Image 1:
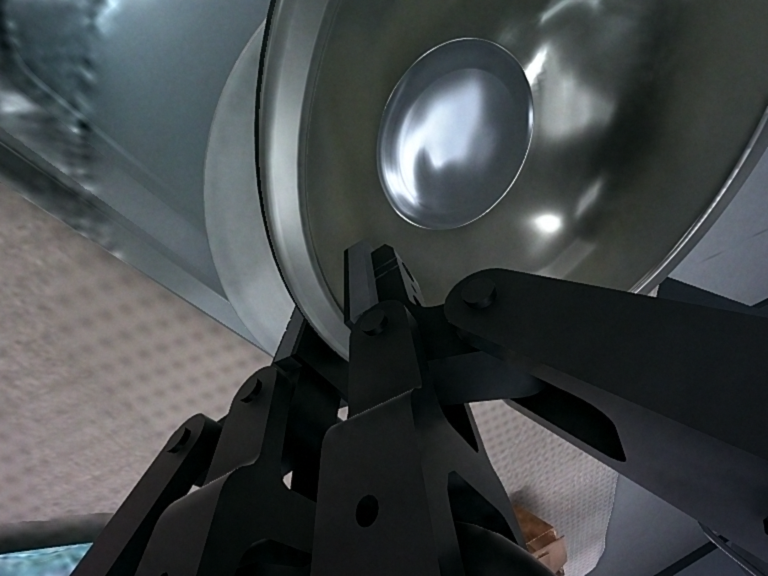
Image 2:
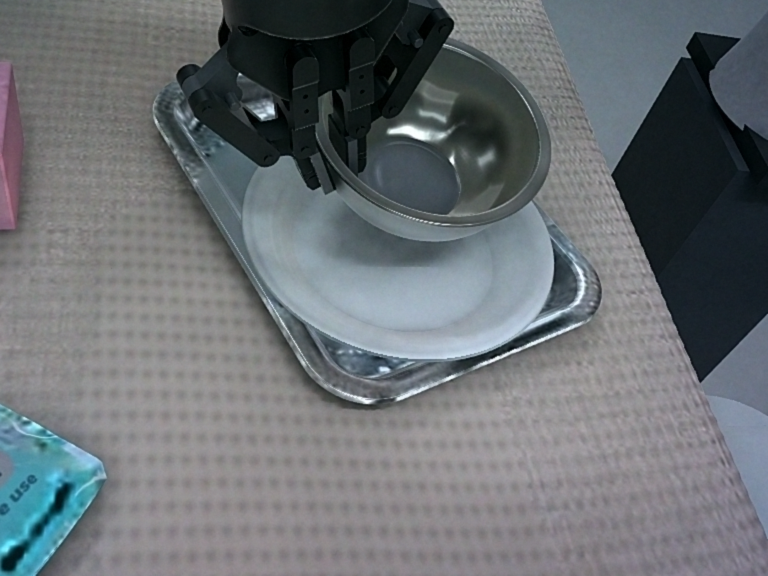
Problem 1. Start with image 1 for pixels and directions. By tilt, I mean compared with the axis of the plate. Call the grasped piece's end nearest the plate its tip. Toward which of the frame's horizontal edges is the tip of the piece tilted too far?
Toward the top edge
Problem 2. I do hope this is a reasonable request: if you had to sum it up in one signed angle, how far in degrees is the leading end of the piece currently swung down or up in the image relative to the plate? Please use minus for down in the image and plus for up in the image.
+8°
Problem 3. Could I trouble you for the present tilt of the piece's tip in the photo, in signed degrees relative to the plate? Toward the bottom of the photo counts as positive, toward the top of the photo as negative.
-8°
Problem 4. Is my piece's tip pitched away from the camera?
No.
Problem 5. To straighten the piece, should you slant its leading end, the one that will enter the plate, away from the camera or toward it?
away
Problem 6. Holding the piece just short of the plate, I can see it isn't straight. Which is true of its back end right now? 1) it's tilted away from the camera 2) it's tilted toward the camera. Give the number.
1
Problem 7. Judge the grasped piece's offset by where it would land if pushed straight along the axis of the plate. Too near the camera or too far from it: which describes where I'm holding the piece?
Too near the camera.
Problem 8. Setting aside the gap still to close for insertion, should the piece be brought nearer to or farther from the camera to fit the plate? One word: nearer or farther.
farther
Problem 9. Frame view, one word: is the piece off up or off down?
up
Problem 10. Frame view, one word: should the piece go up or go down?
down
